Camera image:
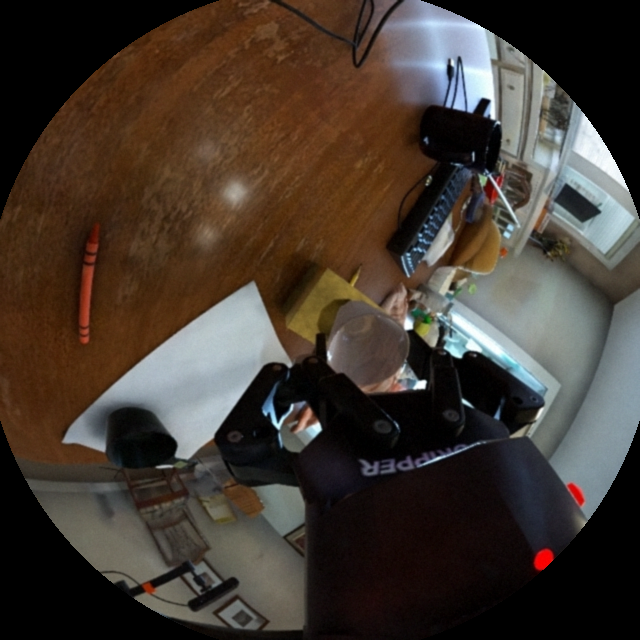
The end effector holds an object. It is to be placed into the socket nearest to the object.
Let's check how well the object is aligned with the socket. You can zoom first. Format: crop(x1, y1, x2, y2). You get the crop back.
crop(310, 230, 440, 360)
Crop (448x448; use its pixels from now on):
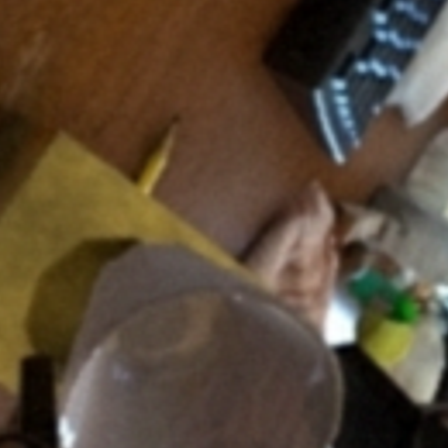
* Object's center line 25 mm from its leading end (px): (174, 349)
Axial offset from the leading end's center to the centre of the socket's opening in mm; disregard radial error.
Unclear at this size: about 4 to 28 mm. A closer look would settle it.
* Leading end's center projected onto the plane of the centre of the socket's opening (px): (139, 289)
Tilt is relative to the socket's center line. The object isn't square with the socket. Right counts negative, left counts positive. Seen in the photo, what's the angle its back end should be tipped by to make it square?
-8°
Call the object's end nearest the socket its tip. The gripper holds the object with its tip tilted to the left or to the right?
The tip is tilted to the right.
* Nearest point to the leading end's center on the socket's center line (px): (125, 337)
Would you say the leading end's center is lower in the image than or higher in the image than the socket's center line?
Higher
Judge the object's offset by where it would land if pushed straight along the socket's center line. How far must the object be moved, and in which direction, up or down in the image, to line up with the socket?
8.5 mm down
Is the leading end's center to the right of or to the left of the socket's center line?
Right
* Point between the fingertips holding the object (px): (187, 382)
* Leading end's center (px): (156, 304)
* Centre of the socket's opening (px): (110, 320)
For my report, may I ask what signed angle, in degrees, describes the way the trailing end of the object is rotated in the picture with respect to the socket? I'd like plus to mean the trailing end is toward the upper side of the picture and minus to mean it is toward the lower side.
-9°
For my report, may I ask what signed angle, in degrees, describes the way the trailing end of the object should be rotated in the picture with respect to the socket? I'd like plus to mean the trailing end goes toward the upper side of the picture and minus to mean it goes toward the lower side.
+9°
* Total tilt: 12°
